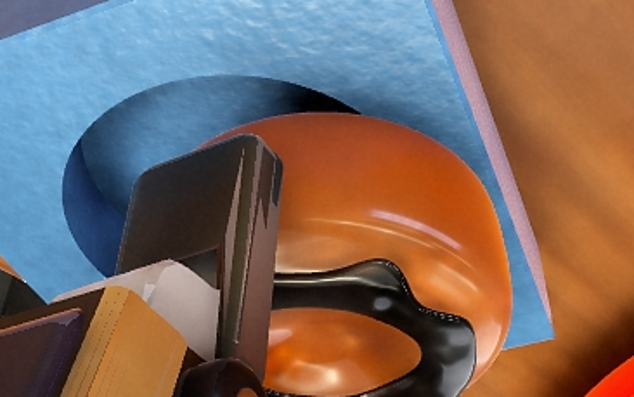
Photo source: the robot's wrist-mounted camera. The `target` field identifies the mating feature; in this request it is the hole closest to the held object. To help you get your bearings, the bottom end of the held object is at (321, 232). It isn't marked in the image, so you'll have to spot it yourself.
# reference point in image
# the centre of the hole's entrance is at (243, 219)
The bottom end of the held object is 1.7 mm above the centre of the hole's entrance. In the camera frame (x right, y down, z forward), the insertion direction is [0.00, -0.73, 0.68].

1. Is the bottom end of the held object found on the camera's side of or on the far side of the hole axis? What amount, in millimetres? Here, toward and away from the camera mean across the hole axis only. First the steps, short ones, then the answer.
Leading end at (321, 232), hole at (243, 219)
Gap along the axis ≈ 1.7 mm
Pushed straight in, it lands at (321, 225)
Its miss has a component of 1.1 px away from the camera
Scale that way ≈ 4.03 px/mm
Offset = 1.1 / 4.03 = 0.3 mm
So: far side, 0.3 mm
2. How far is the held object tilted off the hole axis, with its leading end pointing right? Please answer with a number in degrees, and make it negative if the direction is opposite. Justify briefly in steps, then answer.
Leading end at (321, 232)
20 mm back along its center line: (322, 329)
If it were straight, that would be at (319, 325)
The difference has a component of 3.6 px right
At about 6.34 px/mm, that's 3.6 / 6.34 = 0.6 mm
Its tail end leans asin(0.6 / 20) = 2° that way, so its leading end points left
So: -2
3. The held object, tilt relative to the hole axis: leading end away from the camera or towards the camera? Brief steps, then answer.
If it were straight, the held object would be seen about 47° from end-on
It's seen about 50° from end-on
Its tail end leans 50 - 47 = 3° away from the camera, so its leading end points towards the camera
So: towards
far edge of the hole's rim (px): (241, 328)
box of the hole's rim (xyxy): [61, 75, 421, 328]
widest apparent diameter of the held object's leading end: 340 px
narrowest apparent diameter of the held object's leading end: 221 px
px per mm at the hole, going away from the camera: 4.0
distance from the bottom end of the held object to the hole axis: 13.5 mm
